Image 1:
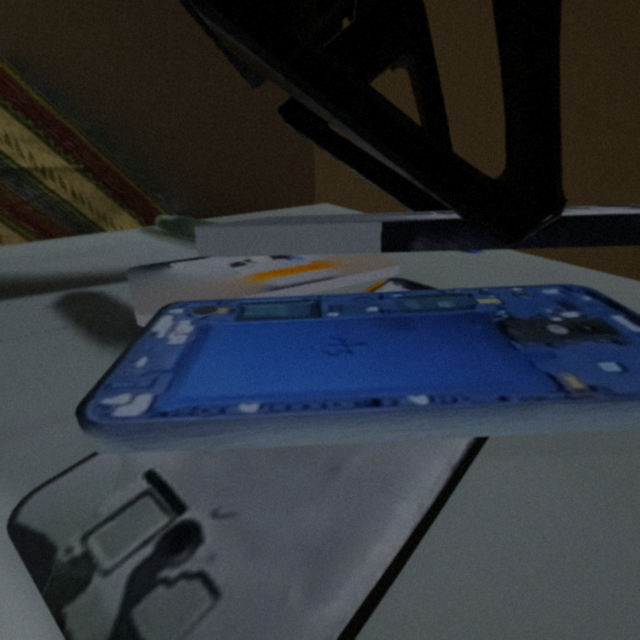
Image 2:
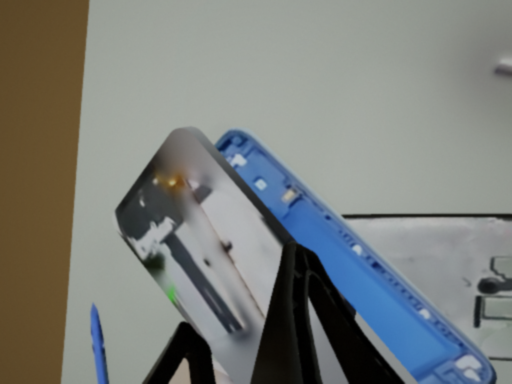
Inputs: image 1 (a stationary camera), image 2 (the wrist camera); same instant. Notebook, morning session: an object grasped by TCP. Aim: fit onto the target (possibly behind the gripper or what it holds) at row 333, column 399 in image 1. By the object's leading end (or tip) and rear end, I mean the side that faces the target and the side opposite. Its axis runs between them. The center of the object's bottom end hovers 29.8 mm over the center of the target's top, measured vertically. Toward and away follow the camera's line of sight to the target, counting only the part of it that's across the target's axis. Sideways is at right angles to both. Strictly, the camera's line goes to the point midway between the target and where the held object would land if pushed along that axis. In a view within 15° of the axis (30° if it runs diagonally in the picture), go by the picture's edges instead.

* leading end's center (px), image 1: (460, 235)
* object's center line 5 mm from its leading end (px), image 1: (461, 219)
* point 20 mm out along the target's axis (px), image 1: (404, 275)
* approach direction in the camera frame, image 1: [0.02, 0.90, 0.43]
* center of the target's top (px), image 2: (304, 288)
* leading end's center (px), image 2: (249, 296)
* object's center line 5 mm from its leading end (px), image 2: (244, 302)
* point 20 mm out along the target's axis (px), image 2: (296, 306)
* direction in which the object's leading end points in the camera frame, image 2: [0.42, -0.28, 0.87]
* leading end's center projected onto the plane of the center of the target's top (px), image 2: (268, 270)
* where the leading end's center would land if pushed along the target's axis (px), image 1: (448, 320)
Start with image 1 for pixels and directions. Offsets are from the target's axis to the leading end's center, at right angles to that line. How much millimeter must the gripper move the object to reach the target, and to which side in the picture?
15 mm to the left
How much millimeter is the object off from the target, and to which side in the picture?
15 mm to the right
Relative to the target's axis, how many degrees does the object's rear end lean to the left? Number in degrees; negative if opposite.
+3.6
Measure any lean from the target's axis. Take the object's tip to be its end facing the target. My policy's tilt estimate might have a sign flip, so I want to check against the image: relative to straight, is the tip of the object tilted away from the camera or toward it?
The tip is tilted toward the camera.
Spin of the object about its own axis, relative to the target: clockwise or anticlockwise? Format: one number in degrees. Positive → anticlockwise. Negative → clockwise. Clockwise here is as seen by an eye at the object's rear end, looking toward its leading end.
-5.8
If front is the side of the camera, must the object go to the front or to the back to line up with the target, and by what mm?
To the front, 14 mm.
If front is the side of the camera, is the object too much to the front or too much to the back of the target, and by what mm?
Too much to the back, 14 mm.
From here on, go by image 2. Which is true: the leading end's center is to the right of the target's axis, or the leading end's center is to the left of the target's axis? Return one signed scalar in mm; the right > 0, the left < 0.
-20
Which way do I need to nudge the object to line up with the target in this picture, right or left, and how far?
Right, 20 mm
